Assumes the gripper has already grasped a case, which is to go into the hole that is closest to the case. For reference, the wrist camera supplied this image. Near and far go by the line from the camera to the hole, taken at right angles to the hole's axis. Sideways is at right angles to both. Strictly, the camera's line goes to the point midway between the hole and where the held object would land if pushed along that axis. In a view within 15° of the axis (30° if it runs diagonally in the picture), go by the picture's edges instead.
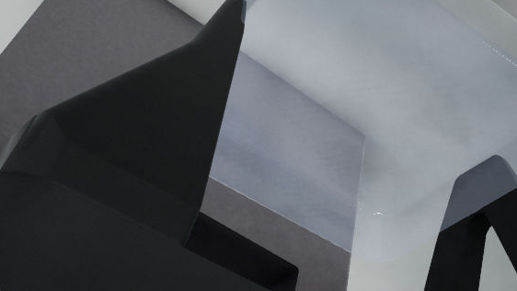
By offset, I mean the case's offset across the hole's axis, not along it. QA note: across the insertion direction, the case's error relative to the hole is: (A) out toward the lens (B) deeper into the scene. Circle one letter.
B

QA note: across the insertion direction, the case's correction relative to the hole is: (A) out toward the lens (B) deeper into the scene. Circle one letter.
A

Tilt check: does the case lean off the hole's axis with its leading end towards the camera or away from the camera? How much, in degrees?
1.3° away

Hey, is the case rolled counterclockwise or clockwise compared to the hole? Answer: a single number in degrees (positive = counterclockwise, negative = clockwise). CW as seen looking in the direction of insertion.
1.1

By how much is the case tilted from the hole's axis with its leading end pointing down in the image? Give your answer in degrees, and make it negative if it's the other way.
2.0

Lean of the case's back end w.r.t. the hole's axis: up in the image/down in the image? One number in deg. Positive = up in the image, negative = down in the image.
2.0
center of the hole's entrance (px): [183, 236]
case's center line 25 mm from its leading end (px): [332, 138]
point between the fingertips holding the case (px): [361, 96]
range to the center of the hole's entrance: 17.8 cm
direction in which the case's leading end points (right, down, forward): [-0.55, 0.52, 0.65]
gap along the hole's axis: 25 mm
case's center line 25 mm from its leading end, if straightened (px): [335, 140]
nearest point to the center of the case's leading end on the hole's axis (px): [232, 196]
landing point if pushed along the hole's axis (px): [225, 225]
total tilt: 2.4°
